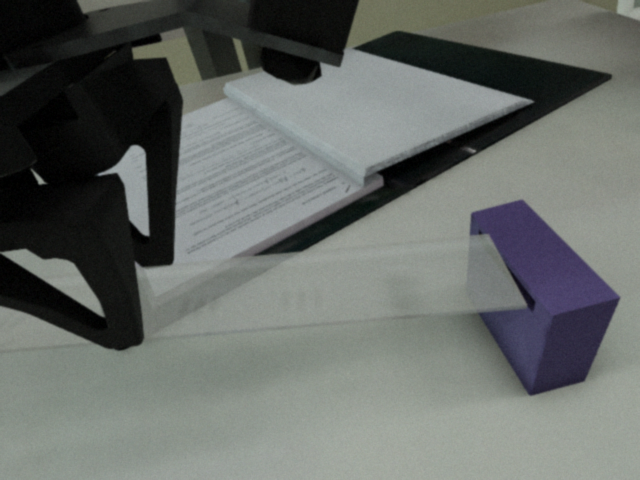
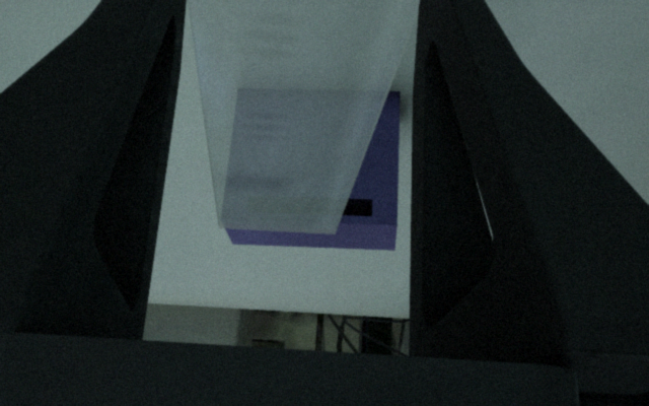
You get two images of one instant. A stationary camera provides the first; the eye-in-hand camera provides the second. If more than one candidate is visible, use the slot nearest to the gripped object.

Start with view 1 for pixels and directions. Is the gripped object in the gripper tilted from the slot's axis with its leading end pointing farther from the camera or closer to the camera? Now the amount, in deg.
Closer, 3°

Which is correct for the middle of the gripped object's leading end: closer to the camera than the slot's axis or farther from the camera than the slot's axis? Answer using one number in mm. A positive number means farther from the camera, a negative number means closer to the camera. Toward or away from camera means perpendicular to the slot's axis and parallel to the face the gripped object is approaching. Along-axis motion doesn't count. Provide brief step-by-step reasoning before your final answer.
View 1: leading end at [505, 267], slot at [503, 267]
View 2: leading end at [277, 228], slot at [309, 205]
Let g be the gap along the axis, d the offset away from view 1's camera, and s the offset downward in view 1
s ≈ 0.1 mm
In view 1 it looks -0.7 mm out along the axis: 0.92 g + 0.39 d = -0.7
In view 2 it looks -13.3 mm across the axis (right is positive): 0.81 d - 0.59 s = -13.3
Solving: g = 6.2 mm, d = -16.3 mm
So: -16.3

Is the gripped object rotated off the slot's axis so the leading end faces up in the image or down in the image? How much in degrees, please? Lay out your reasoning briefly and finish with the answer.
Leading end at [505, 267]
50 mm back along its center line: [383, 278]
If it were straight, that would be at [387, 298]
The difference has a component of 20.6 px up in the image
At about 2.46 px/mm, that's 20.6 / 2.46 = 8.4 mm
Its tail end leans asin(8.4 / 50) = 10° that way, so its leading end points down in the image
So: Down, 10°

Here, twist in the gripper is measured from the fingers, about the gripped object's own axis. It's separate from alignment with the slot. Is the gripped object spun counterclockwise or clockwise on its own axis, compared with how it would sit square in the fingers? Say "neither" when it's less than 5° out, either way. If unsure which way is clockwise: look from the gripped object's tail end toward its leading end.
neither

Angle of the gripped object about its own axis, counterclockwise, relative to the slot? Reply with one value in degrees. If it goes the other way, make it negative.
+2

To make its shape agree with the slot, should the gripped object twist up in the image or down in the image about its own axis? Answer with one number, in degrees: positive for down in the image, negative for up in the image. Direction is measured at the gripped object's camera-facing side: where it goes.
+2

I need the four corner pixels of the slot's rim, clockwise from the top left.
[479, 229], [535, 302], [533, 313], [478, 240]

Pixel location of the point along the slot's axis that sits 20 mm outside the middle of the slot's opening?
[460, 279]

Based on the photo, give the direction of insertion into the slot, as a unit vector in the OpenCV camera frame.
[0.97, -0.25, 0.02]

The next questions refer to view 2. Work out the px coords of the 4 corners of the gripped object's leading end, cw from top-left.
[219, 223], [335, 229], [335, 234], [218, 228]

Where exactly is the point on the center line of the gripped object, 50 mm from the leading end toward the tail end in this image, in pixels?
[283, 179]

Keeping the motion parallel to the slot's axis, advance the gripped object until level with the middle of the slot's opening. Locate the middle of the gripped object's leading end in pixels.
[279, 234]

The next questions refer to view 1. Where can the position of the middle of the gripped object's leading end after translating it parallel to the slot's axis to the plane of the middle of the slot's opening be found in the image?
[520, 263]

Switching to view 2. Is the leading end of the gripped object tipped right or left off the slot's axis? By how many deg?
Left, 8°

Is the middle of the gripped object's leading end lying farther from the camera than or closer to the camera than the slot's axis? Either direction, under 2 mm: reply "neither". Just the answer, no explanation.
Closer
